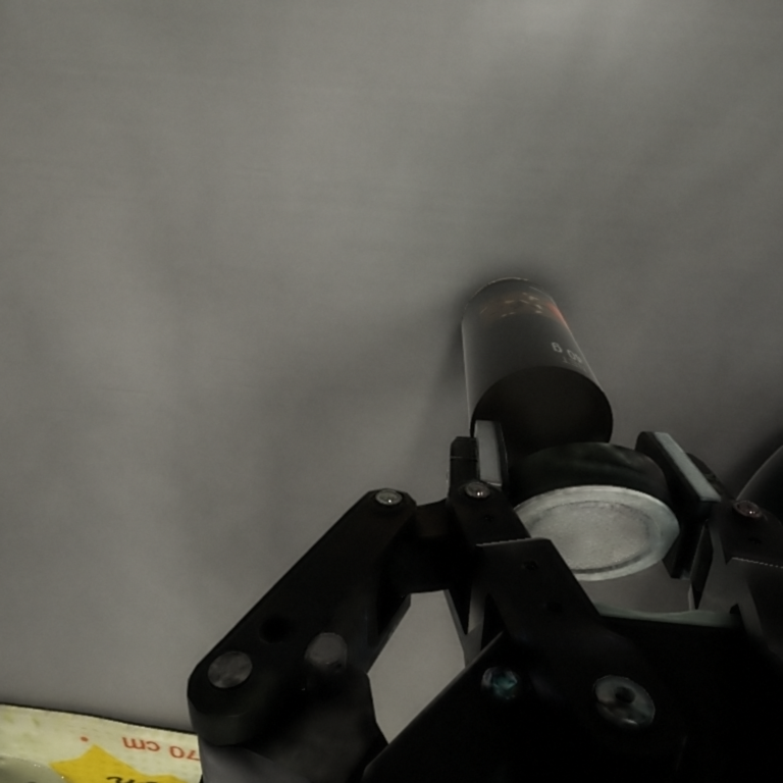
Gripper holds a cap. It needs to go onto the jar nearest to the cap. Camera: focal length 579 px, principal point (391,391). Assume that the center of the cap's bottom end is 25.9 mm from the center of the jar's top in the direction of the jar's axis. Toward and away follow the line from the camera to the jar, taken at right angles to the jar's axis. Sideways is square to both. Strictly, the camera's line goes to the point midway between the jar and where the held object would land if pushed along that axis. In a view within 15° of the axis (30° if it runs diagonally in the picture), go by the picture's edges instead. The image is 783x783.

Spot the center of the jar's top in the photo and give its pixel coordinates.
(540,429)
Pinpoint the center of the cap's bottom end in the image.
(578,494)
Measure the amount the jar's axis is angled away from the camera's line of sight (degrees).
31
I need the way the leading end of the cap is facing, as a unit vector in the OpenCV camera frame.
[0.08, -0.71, 0.70]
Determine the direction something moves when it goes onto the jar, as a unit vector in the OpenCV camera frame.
[0.08, -0.45, 0.89]
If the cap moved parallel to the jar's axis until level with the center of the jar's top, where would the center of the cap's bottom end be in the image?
(559,440)
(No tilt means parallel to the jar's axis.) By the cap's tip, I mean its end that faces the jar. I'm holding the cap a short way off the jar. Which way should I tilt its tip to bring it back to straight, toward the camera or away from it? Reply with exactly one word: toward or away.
away
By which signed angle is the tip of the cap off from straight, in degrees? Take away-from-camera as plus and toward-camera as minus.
-17°
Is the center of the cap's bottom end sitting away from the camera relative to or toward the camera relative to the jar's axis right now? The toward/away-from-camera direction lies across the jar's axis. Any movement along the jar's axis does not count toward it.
away
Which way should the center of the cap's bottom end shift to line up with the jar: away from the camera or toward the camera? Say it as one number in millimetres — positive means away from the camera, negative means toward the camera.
-5.1
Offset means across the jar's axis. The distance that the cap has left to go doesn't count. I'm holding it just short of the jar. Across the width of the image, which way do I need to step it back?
To the left.
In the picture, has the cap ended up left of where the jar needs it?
No
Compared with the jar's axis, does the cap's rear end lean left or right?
left
